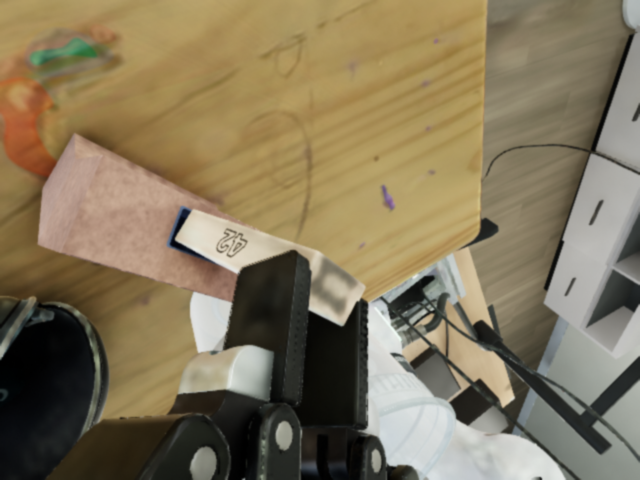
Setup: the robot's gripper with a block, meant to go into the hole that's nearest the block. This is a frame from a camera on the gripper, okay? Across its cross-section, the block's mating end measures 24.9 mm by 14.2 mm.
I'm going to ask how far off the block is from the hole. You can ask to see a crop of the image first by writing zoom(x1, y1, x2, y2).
zoom(80, 130, 390, 440)
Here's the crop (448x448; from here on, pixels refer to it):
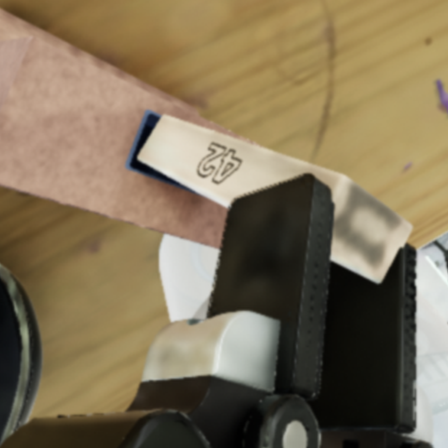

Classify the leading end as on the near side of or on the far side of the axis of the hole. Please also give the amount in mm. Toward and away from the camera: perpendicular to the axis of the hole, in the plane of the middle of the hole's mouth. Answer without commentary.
0.2 mm to the far side

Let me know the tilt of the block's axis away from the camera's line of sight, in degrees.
29.6

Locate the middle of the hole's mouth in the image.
(179, 155)

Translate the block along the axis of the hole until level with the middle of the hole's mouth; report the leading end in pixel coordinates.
(180, 155)

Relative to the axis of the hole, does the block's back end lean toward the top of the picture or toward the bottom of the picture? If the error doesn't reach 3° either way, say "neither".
down

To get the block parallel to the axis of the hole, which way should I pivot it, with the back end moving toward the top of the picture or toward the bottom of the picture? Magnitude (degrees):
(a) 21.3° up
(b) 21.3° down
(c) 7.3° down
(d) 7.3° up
d

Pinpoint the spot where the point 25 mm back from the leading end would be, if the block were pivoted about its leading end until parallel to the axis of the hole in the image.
(237, 164)

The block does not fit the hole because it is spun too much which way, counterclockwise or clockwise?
clockwise

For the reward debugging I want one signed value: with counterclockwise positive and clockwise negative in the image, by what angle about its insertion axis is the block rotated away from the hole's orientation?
-7.5°

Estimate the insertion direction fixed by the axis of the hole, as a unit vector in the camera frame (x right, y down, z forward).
[-0.73, -0.09, 0.68]

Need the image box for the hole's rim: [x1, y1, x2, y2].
[128, 112, 224, 195]

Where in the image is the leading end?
(184, 156)

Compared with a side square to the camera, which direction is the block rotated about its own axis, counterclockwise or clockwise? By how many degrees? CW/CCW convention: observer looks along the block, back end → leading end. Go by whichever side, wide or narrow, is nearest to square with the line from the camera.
6.7° clockwise

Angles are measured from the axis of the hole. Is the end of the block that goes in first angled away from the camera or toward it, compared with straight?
away

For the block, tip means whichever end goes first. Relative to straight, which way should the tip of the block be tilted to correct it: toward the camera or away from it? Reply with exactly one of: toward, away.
toward

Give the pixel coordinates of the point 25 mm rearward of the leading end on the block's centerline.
(230, 176)
